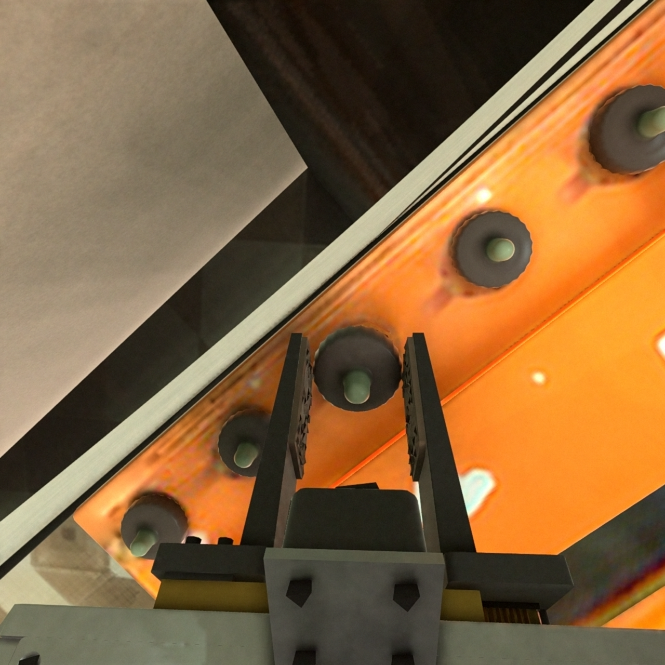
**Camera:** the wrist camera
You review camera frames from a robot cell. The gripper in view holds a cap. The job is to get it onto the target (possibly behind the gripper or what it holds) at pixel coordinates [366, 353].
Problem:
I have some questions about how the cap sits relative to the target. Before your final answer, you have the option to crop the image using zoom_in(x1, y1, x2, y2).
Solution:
zoom_in(250, 270, 440, 460)
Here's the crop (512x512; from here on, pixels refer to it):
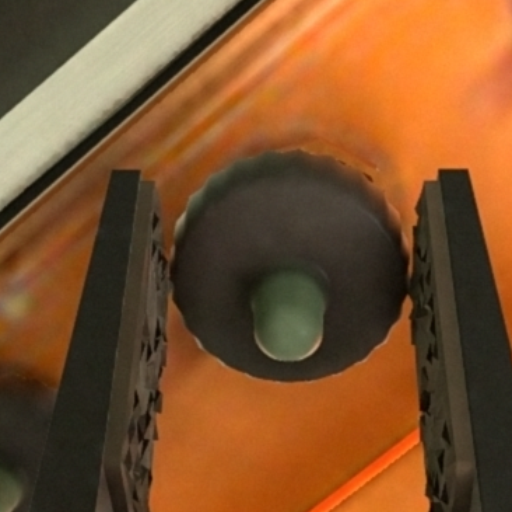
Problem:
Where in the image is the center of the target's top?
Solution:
(312, 224)
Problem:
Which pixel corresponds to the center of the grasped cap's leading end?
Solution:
(289, 254)
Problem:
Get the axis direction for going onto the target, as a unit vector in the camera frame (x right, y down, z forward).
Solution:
[0.06, -0.18, 0.98]
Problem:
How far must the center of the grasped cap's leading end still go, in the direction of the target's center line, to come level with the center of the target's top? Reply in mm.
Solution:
Unclear when looking along the axis: roughly 31 to 53 mm. A side view would help.
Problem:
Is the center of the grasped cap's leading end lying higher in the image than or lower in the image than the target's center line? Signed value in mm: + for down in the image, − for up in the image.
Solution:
-3
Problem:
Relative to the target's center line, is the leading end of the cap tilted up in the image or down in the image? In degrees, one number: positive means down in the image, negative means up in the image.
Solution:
-13
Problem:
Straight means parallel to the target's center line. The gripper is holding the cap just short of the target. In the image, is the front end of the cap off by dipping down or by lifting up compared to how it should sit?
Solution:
up
